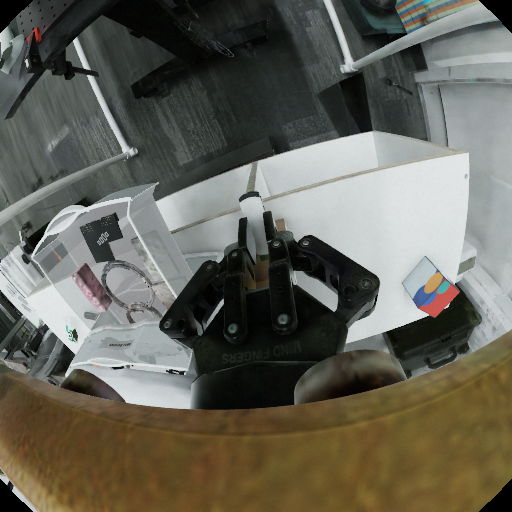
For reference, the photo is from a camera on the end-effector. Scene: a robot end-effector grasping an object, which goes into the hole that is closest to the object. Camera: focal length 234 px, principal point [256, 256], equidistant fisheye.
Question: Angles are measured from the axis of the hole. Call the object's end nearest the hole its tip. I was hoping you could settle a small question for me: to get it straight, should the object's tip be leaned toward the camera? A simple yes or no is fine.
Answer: No
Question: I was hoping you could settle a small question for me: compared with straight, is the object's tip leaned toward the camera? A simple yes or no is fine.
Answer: Yes
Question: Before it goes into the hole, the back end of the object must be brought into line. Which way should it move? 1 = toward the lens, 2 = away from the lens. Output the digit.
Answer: 1
